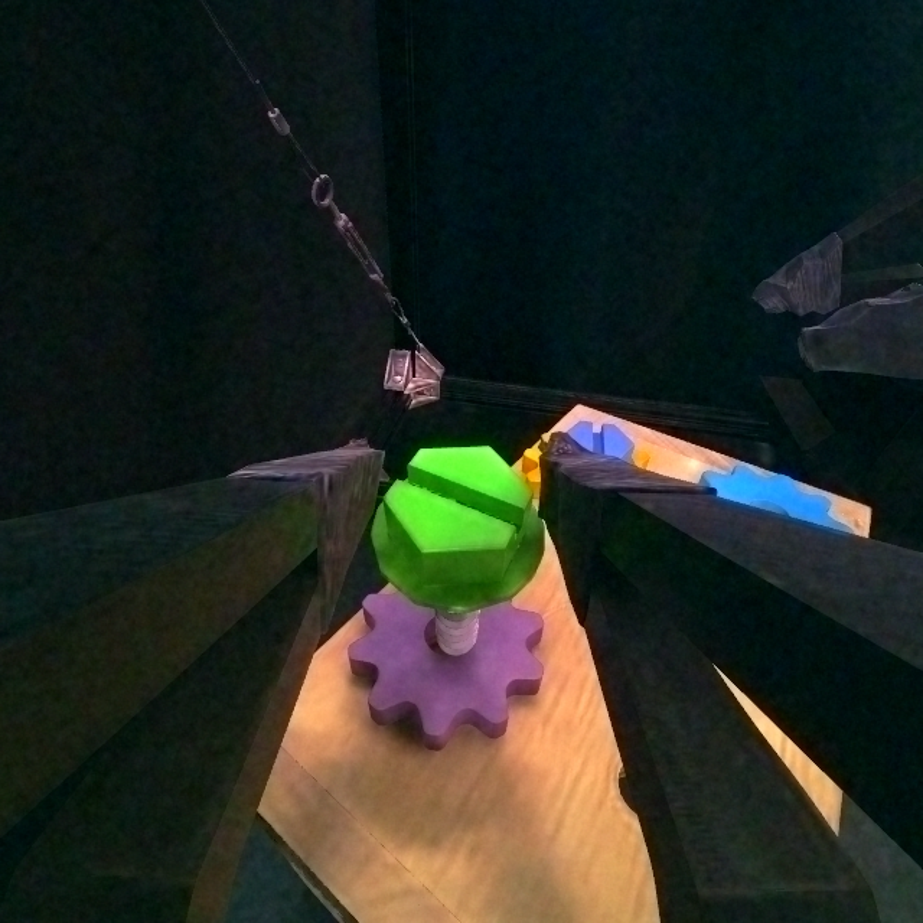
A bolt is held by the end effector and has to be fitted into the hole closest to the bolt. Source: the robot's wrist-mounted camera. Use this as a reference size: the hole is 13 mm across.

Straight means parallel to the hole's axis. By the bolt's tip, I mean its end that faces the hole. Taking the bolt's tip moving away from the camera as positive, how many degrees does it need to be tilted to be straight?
-10°
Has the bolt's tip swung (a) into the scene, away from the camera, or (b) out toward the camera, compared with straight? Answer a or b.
a
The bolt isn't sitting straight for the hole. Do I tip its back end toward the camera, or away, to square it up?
Away
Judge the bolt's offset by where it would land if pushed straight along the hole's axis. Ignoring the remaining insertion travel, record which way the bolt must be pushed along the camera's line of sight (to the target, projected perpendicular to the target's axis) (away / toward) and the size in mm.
Away, 3.1 mm
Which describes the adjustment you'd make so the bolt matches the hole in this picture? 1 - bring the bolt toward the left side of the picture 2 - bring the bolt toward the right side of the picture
1
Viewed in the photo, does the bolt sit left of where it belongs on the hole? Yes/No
No
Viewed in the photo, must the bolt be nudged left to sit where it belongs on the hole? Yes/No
Yes
